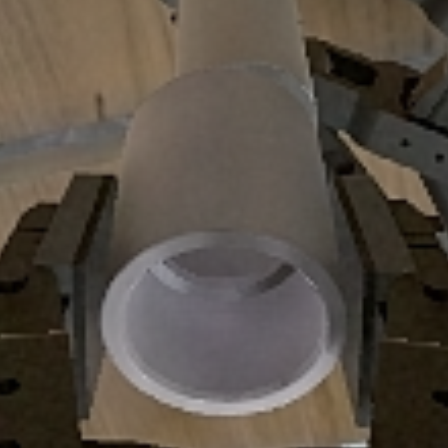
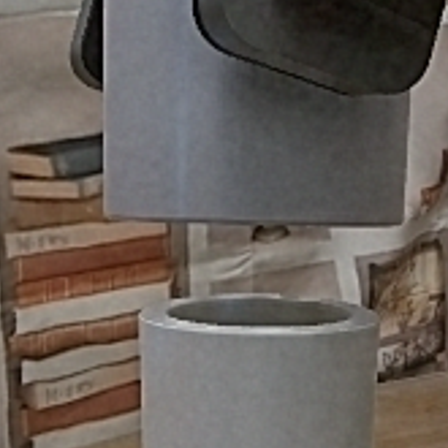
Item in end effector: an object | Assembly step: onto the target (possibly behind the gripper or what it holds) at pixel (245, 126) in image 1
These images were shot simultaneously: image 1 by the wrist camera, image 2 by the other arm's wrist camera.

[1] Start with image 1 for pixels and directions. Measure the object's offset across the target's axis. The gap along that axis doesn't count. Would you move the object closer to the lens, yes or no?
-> No

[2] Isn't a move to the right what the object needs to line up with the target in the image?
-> Yes

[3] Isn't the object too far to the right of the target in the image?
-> No

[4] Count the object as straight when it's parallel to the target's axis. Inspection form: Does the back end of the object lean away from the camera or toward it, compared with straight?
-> The back end leans 1.8° toward the camera.

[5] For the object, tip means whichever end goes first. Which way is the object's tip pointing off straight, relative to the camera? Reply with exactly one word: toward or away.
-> away

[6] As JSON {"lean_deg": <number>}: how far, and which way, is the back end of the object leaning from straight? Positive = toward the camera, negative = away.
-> {"lean_deg": 1.8}
